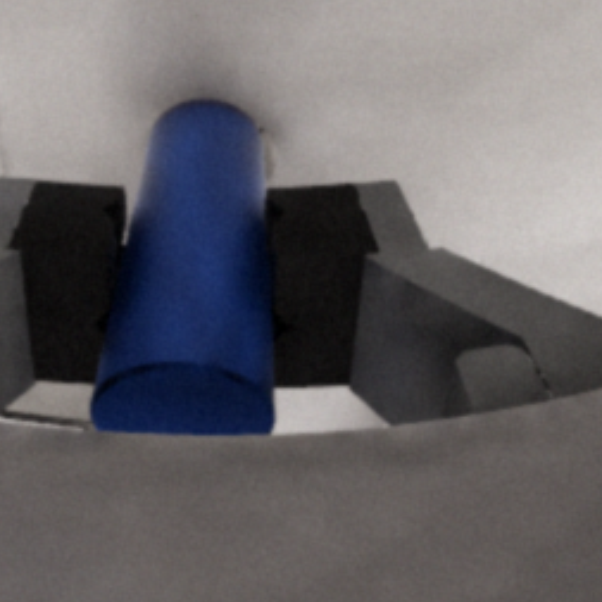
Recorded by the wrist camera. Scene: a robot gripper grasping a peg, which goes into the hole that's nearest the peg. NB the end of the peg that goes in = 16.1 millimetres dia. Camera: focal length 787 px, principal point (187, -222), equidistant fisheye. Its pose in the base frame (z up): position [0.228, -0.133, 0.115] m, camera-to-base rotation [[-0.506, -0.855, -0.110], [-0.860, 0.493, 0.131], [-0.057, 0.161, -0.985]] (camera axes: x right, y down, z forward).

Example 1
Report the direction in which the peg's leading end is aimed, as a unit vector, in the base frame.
[-0.08, 0.05, -1.00]

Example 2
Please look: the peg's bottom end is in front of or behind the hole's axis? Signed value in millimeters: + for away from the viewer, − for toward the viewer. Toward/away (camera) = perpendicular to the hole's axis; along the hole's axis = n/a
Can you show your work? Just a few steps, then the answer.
Leading end at (205, 146), hole at (216, 159)
Gap along the axis ≈ 1.6 mm
Pushed straight in, it lands at (205, 140)
Its miss has a component of 18.8 px toward the viewer
Scale that way ≈ 5.48 px/mm
Offset = 18.8 / 5.48 = 3.4 mm
Answer: -3.4

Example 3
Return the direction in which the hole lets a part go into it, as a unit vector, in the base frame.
[0.00, 0.00, -1.00]

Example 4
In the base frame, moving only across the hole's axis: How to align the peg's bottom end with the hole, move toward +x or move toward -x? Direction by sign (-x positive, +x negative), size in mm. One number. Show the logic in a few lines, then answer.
Move to the right ≈ 1.7 mm, along [-0.53, -0.85, 0.00]
Move away from the viewer ≈ 3.4 mm, along [-0.85, 0.53, 0.00]
x: 1.7 × -0.53 + 3.4 × -0.85 = -3.8 mm
Answer: 3.8

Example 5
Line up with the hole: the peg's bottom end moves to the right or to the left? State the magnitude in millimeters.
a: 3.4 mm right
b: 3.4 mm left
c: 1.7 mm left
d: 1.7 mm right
d

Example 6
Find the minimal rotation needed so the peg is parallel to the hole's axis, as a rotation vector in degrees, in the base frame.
[-3, -4, 0]

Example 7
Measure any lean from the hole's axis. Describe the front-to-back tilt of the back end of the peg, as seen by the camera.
Leaning toward the camera

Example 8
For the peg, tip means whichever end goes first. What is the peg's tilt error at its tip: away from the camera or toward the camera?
The tip is off by 5° away from the camera.

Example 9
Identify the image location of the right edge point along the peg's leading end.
(263, 148)

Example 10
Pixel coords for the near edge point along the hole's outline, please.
(219, 112)

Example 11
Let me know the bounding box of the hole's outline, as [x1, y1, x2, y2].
[157, 112, 275, 202]

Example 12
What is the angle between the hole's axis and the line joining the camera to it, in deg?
37

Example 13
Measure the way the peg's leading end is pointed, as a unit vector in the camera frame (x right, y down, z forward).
[0.06, -0.07, 1.00]

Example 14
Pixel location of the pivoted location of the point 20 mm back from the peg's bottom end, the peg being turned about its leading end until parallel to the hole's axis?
(199, 241)
